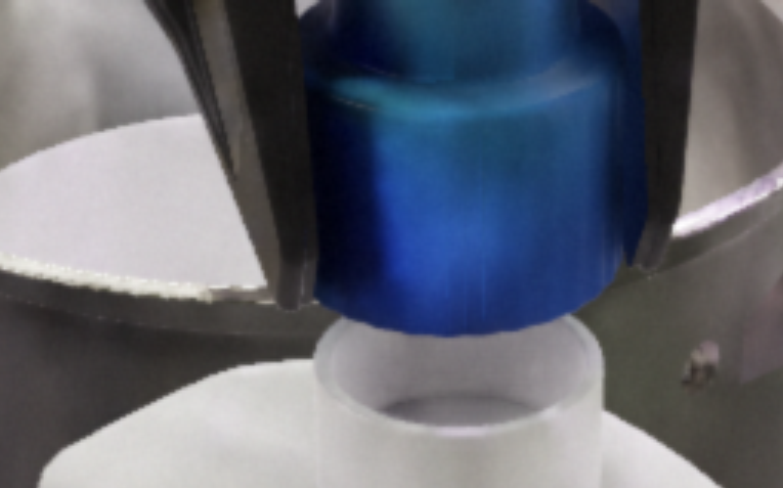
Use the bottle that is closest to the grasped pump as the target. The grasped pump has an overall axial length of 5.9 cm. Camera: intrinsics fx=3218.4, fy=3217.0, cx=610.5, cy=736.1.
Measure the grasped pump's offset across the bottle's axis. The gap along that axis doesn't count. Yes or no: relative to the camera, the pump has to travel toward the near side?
Yes
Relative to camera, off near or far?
Far
